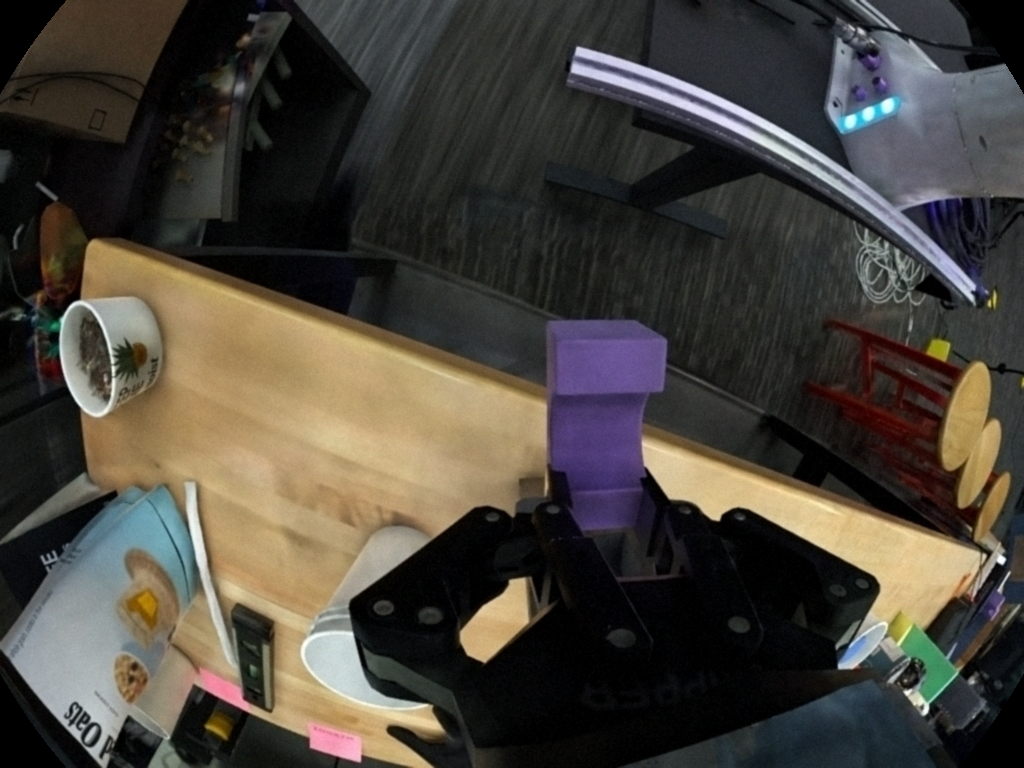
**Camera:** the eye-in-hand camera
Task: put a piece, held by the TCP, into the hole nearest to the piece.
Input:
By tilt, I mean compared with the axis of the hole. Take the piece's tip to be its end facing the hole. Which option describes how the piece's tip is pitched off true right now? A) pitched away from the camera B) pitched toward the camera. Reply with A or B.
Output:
A
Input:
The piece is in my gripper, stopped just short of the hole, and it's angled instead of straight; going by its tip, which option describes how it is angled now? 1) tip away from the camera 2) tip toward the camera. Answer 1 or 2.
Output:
1
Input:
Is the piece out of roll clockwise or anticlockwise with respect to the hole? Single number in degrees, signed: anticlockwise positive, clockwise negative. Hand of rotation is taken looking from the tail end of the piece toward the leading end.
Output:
-2
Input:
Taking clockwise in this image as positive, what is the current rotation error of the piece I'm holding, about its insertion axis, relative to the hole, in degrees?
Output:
+2°
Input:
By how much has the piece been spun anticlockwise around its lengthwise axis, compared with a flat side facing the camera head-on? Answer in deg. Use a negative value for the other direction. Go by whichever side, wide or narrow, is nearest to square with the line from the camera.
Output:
12
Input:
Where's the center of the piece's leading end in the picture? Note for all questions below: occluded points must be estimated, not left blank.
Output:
[592, 502]
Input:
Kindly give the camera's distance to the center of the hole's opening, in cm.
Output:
19.3 cm
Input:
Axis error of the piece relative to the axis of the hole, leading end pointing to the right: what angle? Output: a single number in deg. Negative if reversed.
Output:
-1
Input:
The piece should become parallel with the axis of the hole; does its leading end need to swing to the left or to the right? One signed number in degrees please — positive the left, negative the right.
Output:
-1
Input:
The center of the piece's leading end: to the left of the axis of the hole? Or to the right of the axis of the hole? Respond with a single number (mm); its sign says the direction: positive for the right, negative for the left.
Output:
-3
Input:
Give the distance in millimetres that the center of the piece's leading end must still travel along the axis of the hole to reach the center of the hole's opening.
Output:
30 mm
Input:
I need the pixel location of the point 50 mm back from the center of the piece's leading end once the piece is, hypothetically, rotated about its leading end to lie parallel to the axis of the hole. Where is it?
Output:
[596, 392]
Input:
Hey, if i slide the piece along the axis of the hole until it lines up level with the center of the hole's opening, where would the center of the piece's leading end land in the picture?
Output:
[589, 555]
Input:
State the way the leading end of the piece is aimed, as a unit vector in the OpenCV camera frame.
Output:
[0.03, 0.95, 0.31]
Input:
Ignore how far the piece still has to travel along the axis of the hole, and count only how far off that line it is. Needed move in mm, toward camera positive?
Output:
4 mm
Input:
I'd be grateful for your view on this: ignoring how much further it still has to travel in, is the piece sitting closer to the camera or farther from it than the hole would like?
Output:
farther
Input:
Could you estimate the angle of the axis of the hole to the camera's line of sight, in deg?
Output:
49°
